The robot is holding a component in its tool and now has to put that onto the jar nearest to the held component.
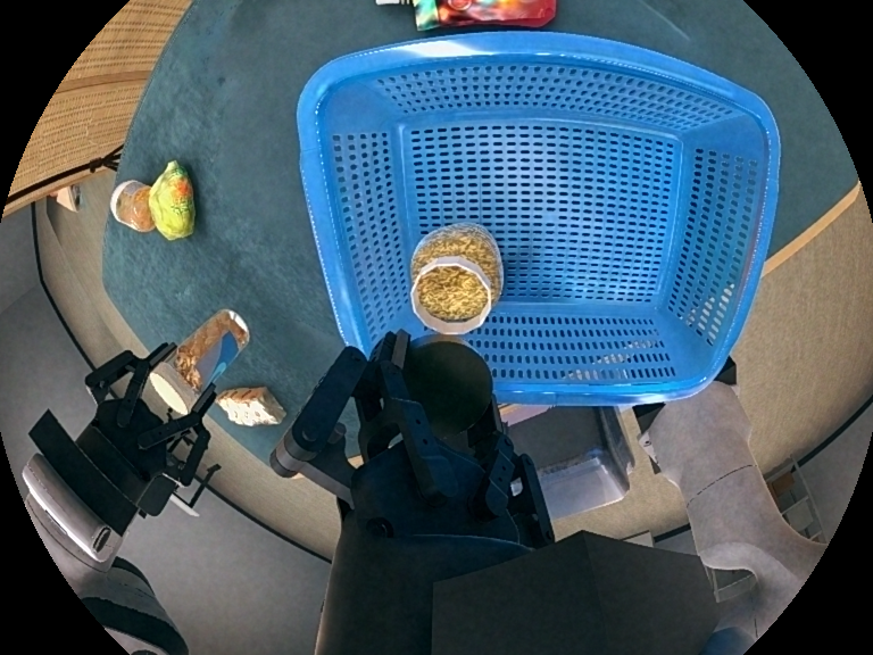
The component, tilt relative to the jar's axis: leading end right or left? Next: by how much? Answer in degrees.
Left, 16°
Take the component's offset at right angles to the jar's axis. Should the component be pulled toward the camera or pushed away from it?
pulled
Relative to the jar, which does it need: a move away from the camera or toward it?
toward
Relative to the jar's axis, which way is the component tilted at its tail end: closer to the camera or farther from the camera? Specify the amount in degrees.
Closer, 22°
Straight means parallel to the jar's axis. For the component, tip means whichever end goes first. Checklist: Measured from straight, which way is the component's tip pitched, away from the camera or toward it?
The tip is pitched 22° away from the camera.
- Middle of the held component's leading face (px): [435, 382]
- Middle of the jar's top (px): [450, 301]
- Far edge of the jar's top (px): [442, 333]
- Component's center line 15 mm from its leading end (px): [440, 393]
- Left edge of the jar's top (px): [411, 291]
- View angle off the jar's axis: 29°
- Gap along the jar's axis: 51 mm
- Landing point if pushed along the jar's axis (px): [446, 336]
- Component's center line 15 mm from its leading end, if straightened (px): [431, 399]
